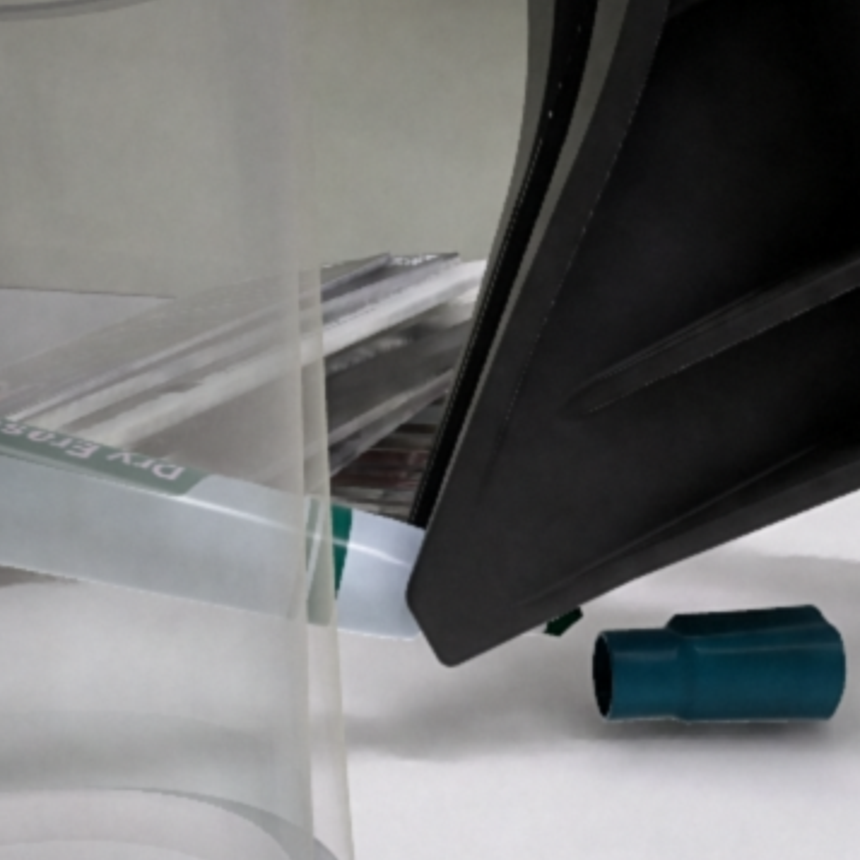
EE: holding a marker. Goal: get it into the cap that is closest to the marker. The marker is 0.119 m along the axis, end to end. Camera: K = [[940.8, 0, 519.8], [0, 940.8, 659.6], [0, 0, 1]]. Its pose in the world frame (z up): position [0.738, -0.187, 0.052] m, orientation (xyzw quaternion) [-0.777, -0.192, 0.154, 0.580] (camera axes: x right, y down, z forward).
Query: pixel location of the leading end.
[577, 617]

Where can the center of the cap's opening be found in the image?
[602, 676]

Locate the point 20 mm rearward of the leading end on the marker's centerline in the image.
[448, 588]

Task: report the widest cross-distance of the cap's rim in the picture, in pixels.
81

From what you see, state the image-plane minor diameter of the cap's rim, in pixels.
19

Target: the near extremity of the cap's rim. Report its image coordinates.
[612, 677]

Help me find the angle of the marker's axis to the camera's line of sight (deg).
71

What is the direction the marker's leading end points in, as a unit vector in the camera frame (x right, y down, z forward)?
[0.94, 0.20, 0.28]

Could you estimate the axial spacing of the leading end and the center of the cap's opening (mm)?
3.8

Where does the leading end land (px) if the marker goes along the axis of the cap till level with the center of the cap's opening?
[602, 616]

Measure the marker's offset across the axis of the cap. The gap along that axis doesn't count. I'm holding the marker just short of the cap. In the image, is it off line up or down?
up

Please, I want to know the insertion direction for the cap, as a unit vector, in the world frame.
[0.80, 0.60, -0.01]

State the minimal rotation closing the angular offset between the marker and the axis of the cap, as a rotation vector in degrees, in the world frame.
[10, -13, -4]

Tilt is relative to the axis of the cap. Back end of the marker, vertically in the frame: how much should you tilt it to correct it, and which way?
14°, down

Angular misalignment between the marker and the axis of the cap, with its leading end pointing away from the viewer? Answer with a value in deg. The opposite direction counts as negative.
8

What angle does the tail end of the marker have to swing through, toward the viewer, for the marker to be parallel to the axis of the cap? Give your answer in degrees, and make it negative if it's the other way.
-8

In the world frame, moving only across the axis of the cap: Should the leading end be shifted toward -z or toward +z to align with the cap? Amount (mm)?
9.2 mm -z
